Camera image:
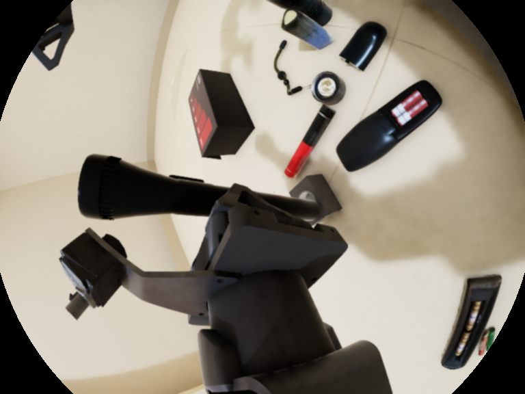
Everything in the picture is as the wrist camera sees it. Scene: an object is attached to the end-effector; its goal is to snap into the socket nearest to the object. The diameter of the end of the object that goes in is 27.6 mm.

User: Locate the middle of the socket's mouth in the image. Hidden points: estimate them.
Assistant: (306, 202)
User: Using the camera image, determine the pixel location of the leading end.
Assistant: (311, 210)
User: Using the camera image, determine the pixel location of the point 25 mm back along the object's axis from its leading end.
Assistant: (299, 209)
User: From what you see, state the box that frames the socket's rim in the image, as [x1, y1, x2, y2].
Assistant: [299, 191, 315, 212]
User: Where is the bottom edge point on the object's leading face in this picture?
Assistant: (312, 220)
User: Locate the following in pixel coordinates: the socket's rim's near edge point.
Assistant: (314, 199)
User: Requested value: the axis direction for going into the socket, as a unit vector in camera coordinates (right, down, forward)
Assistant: [0.79, -0.16, 0.60]
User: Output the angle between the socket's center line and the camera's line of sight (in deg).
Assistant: 40.4°
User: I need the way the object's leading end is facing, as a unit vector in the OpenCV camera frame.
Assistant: [0.78, 0.11, 0.62]
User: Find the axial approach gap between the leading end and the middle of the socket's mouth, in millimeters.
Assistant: 7.7 mm
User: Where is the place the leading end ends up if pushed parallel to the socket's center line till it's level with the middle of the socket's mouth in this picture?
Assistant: (314, 209)
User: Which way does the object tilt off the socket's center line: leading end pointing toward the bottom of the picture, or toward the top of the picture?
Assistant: Down
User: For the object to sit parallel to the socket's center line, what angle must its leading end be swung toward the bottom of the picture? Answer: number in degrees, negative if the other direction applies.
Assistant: -14.3
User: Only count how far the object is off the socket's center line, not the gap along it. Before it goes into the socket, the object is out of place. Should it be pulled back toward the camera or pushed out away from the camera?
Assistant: Pushed out
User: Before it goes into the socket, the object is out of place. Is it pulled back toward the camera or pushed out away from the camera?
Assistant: Pulled back
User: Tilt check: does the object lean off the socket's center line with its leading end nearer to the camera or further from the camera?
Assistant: Further
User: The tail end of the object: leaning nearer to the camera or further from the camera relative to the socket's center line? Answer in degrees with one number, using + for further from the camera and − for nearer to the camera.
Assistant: -5.3
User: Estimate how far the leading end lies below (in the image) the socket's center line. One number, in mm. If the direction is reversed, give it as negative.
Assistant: 12.8
